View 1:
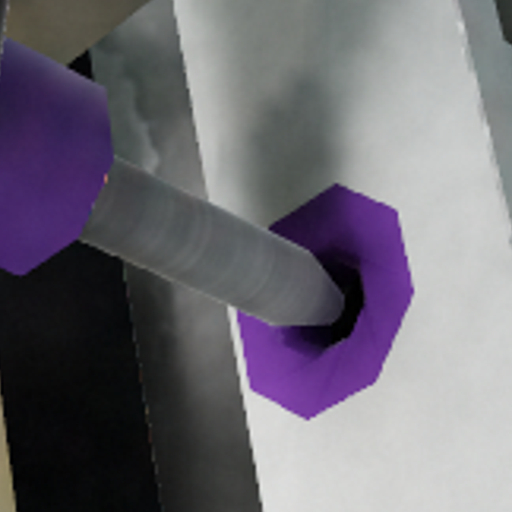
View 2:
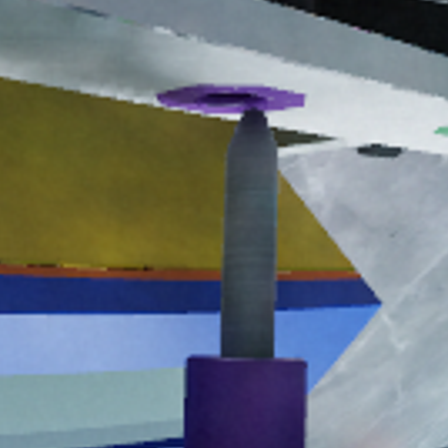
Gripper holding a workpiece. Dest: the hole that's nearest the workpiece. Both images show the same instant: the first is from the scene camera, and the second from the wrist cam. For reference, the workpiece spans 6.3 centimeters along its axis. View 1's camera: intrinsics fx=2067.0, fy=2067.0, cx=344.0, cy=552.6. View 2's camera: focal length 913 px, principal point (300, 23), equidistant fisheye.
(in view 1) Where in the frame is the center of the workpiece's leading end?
(333, 308)
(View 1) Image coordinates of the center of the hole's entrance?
(321, 301)
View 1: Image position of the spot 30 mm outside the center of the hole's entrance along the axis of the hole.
(11, 185)
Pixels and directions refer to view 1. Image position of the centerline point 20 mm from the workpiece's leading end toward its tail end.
(137, 216)
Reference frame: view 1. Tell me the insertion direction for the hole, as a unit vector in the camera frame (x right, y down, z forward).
[0.66, 0.16, 0.73]
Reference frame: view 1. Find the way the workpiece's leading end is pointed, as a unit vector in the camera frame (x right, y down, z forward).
[0.65, 0.22, 0.72]
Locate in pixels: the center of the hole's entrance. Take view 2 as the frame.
(231, 100)
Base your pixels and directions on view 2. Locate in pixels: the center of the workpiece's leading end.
(253, 109)
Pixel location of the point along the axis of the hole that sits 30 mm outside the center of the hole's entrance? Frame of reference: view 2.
(230, 363)
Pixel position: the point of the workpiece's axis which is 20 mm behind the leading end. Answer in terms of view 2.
(248, 284)
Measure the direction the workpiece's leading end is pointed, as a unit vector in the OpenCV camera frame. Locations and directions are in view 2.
[0.02, -0.94, 0.33]
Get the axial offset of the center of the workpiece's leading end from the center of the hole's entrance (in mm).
1.1
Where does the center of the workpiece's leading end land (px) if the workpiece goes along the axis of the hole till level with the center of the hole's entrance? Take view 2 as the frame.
(253, 100)
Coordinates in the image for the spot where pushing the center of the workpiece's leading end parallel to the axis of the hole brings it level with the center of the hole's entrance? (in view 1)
(343, 311)
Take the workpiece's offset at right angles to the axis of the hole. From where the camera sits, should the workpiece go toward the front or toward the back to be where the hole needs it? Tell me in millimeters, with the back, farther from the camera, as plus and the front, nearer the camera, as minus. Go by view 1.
+2.6 mm
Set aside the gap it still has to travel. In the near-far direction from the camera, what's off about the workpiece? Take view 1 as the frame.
It's too near the camera.
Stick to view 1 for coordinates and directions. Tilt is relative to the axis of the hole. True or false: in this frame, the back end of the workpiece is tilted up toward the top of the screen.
True
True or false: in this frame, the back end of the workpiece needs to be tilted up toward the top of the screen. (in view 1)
False
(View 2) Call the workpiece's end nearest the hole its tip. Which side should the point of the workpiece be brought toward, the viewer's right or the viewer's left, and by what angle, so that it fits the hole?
The viewer's left, 2°
